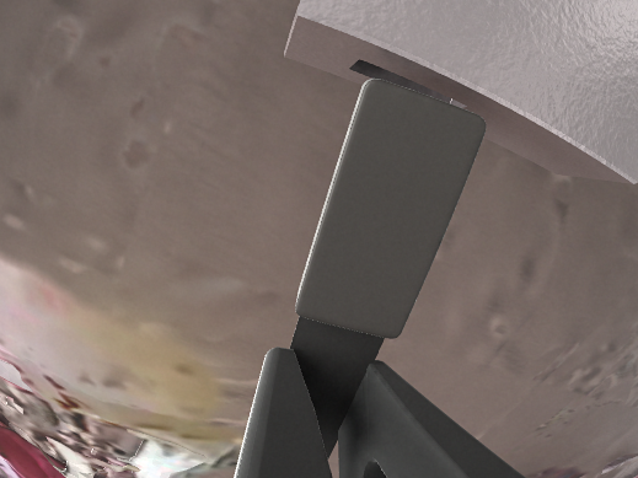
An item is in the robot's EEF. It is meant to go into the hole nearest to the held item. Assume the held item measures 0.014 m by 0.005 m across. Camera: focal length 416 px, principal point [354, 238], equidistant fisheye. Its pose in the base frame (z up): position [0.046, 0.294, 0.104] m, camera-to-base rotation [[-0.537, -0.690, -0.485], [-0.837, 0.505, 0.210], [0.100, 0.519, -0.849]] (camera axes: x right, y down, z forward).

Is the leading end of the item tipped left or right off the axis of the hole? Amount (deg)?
right, 1 deg
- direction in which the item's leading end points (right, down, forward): [0.30, -0.88, -0.36]

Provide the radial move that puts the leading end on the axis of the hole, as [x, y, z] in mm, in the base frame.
[-1.3, 2.3, -6.9]
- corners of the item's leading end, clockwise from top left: [365, 74], [368, 74], [477, 114], [491, 119]
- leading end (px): [427, 95]

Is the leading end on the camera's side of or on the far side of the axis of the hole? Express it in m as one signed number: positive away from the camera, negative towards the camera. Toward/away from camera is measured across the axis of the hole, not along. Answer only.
-0.007

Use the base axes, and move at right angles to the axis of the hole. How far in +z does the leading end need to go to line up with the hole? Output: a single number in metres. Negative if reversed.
-0.007
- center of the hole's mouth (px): [408, 86]

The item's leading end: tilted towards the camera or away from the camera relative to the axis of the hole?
towards

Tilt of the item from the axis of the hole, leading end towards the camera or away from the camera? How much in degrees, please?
towards, 15 deg

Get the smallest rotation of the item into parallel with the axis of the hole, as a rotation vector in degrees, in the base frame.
[11, 9, -4]
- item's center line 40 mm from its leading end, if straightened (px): [315, 416]

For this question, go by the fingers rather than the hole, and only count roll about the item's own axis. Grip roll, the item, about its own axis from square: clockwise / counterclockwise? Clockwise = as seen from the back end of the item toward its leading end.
counterclockwise
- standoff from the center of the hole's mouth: 0.002 m

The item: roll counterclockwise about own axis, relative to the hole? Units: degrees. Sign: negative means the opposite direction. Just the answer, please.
8

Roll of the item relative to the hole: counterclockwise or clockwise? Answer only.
counterclockwise
